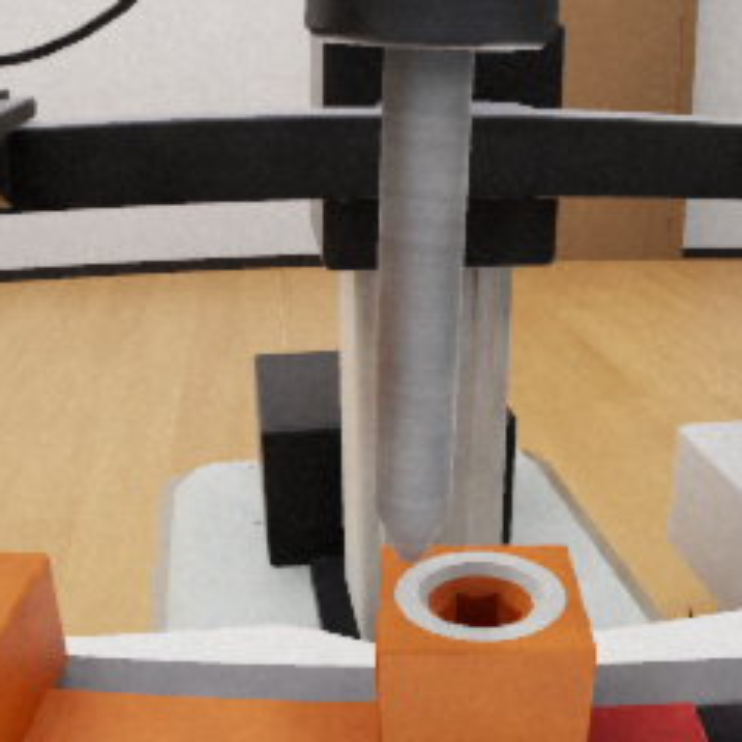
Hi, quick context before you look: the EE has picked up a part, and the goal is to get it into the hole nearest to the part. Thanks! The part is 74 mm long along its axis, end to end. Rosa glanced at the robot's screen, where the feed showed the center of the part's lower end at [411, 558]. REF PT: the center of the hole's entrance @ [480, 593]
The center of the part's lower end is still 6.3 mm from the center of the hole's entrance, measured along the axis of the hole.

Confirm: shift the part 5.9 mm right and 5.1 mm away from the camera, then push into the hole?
Not yet. Swing the part's rear end 3° away from the camera, pivoting on its leading end. Then make that move, and slide it straight in.
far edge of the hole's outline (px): [479, 564]
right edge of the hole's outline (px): [538, 593]
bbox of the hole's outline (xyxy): [424, 564, 537, 624]
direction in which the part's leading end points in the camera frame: [-0.05, 0.91, 0.40]
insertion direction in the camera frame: [-0.03, 0.94, 0.35]
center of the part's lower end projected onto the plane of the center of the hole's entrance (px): [411, 623]
